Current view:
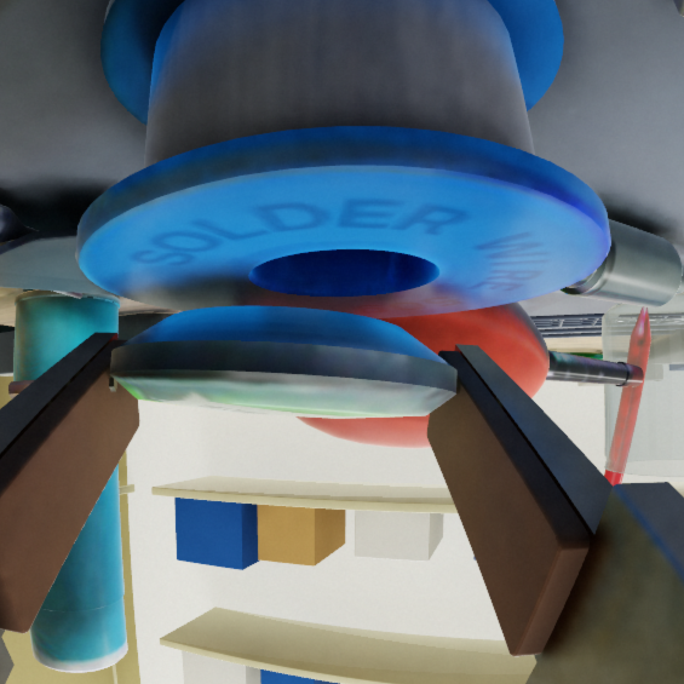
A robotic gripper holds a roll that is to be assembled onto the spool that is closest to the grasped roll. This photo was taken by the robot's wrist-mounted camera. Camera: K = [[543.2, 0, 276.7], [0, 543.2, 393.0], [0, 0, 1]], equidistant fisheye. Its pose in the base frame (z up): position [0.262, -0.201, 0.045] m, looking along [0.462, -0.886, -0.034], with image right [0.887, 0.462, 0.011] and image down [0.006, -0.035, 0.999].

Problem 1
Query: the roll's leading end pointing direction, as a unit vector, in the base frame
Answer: [0.06, 0.02, -1.00]

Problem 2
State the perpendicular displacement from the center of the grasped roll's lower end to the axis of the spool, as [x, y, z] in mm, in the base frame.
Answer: [-3.5, 19.9, 0.0]

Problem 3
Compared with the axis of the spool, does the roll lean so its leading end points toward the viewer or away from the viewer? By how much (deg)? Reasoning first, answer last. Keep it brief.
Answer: If it were straight, the roll would be seen about 81° from end-on
It's seen about 81° from end-on
Its tail end leans 81 - 81 = 0°
=> 0 deg

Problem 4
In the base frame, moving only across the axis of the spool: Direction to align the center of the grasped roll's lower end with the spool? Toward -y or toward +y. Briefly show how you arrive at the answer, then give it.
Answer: Move to the right ≈ 7.4 mm, along [0.85, 0.52, 0.00]
Move away from the viewer ≈ -18.8 mm, along [0.52, -0.85, 0.00]
y: 7.4 × 0.52 + -18.8 × -0.85 = 19.8 mm
=> +y

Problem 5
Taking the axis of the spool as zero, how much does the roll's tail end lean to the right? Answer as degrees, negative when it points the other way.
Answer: -4

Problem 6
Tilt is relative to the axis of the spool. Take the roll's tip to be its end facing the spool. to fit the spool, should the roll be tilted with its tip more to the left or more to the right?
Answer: left

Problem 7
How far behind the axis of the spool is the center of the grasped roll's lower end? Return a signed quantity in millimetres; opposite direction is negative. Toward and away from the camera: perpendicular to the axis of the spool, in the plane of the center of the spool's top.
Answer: 18.8

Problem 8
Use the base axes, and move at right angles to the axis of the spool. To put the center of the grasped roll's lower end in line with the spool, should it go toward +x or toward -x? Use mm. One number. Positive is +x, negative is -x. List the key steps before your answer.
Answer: Move to the right ≈ 7.4 mm, along [0.85, 0.52, 0.00]
Move away from the viewer ≈ -18.8 mm, along [0.52, -0.85, 0.00]
x: 7.4 × 0.85 + -18.8 × 0.52 = -3.5 mm
=> -3.5

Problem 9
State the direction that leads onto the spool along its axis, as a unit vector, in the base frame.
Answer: [0.00, 0.00, -1.00]

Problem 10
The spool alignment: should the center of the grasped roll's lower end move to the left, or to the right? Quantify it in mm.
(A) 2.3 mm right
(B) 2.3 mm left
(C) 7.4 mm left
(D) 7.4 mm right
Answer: D

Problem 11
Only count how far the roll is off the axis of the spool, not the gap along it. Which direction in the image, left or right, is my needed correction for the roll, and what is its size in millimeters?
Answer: Right, 7.4 mm
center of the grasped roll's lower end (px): [286, 330]
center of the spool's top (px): [344, 276]
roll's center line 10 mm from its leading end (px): [282, 400]
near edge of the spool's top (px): [370, 160]
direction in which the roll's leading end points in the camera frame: [0.06, -1.00, 0.04]
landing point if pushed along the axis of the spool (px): [285, 309]
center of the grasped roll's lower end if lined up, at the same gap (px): [345, 304]
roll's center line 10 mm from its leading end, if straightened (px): [286, 400]
